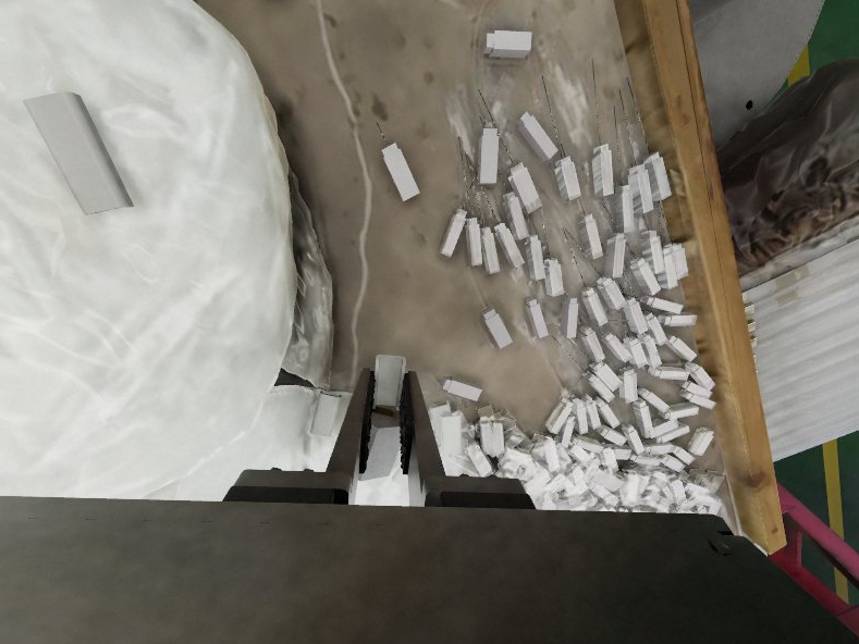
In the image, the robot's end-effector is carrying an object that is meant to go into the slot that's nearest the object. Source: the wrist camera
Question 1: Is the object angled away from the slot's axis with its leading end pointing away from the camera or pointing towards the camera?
away
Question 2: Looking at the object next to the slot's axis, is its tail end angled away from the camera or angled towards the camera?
towards
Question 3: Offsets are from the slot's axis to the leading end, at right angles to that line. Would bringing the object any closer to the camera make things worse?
Yes
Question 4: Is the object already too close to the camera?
Yes
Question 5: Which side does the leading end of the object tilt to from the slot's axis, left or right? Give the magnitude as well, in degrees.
10 deg right
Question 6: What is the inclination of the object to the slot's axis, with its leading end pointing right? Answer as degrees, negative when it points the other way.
10
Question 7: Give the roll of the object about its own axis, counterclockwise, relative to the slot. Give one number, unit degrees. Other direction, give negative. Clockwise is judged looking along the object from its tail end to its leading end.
0
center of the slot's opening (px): [378, 410]
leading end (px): [386, 406]
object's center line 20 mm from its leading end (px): [389, 376]
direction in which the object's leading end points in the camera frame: [-0.15, 0.81, 0.57]
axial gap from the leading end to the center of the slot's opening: 4.7 mm
